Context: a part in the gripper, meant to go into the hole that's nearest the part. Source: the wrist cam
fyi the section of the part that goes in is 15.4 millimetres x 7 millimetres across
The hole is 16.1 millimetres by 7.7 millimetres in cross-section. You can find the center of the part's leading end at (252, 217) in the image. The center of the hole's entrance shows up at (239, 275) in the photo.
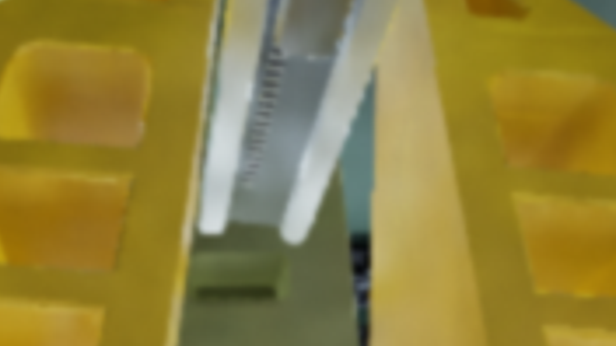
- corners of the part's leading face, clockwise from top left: (202, 187), (307, 199), (304, 247), (196, 235)
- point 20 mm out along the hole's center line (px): (252, 226)
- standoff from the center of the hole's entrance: 23.2 mm
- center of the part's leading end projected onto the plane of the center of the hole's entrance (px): (237, 276)
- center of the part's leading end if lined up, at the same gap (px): (254, 217)
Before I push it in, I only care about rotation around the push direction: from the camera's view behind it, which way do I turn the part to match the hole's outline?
Counterclockwise
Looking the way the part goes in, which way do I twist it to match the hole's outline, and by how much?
Counterclockwise, 7.8°
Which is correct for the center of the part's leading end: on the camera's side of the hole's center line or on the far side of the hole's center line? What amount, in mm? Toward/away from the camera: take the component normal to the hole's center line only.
camera's side, 0.1 mm
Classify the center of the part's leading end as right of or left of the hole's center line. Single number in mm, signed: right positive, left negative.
-0.3
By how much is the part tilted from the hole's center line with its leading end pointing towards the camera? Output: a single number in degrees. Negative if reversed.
-6.0
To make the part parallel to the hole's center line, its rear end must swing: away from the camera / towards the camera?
away
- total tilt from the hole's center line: 6.0°
